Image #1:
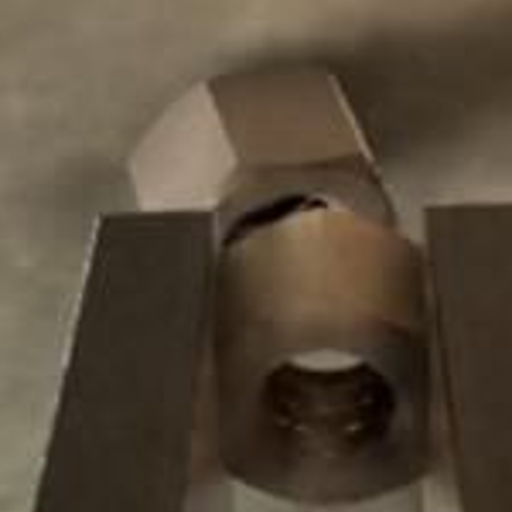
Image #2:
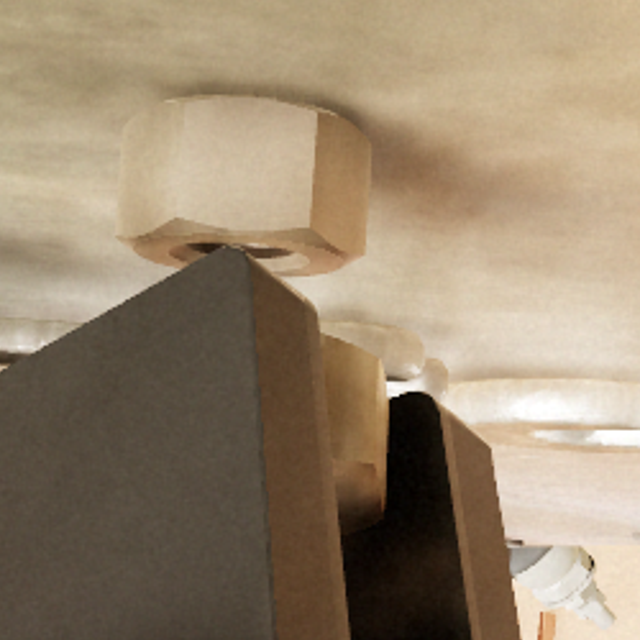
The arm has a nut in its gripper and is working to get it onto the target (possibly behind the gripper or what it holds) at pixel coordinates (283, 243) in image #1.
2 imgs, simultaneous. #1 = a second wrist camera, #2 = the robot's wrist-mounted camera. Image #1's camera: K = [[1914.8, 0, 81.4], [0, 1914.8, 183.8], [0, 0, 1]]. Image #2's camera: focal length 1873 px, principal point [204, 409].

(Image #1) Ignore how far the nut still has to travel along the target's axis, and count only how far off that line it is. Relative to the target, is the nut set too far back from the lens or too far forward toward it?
Too far forward toward the lens, 3.3 mm.
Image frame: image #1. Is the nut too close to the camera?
Yes.
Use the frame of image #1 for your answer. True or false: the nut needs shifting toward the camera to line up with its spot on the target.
False
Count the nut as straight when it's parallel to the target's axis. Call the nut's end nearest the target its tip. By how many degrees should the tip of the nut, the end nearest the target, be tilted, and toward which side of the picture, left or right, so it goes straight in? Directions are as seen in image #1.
13° to the left
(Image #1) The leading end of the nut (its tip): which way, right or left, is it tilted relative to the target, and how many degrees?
Right, 13°
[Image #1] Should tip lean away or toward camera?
toward
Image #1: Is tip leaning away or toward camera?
away
